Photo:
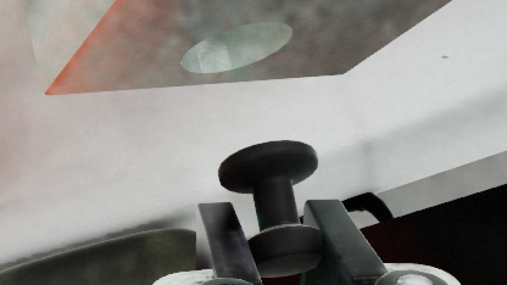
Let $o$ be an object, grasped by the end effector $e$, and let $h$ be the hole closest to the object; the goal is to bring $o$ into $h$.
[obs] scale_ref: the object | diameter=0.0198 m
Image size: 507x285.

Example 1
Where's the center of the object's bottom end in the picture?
(266, 160)

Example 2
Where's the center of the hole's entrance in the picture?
(236, 48)

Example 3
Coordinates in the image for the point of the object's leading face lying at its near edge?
(261, 140)

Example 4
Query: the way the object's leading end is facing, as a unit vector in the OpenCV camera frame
[-0.13, -0.92, 0.36]

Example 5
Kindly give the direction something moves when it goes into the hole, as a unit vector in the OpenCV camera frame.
[-0.24, -0.95, 0.20]

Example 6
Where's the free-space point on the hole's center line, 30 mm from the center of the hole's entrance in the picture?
(276, 187)

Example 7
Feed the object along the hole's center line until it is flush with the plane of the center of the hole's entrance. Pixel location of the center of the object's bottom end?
(234, 50)

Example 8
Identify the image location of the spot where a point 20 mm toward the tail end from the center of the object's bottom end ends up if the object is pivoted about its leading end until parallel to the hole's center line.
(294, 257)

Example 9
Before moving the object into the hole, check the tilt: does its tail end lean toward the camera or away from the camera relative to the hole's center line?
Toward

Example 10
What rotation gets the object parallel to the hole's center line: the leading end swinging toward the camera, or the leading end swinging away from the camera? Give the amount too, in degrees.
Toward, 10.5 degrees

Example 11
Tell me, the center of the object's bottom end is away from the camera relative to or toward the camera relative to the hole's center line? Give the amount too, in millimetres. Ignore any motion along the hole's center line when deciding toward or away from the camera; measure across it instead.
Away, 0.3 mm

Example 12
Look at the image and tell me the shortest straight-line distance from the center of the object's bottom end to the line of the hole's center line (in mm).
0.5 mm
